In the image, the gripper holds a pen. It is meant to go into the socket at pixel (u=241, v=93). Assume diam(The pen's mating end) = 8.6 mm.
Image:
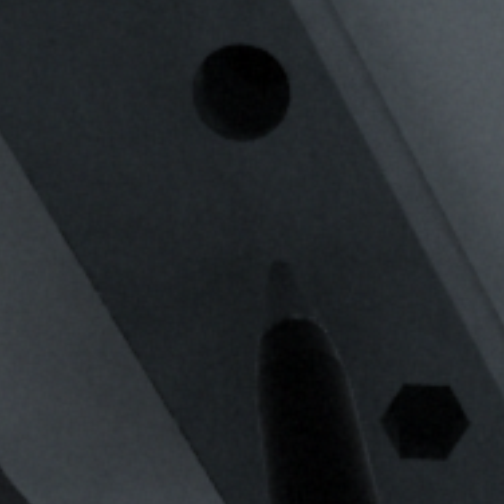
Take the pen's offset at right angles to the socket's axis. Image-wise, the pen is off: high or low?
Low

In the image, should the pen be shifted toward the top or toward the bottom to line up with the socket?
Toward the top

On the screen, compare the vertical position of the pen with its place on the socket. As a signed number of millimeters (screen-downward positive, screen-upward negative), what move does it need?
-17.8 mm

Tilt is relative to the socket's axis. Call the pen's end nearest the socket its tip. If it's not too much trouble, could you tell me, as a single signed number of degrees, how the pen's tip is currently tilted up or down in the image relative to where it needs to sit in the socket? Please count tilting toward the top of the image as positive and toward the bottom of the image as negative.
+8.6°

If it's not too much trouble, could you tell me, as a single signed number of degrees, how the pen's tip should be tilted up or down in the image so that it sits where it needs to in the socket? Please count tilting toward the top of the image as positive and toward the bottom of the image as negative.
-8.6°

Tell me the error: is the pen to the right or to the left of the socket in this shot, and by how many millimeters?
To the right, 3.5 millimeters

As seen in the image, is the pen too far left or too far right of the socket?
Too far right

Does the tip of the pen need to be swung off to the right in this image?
Yes.
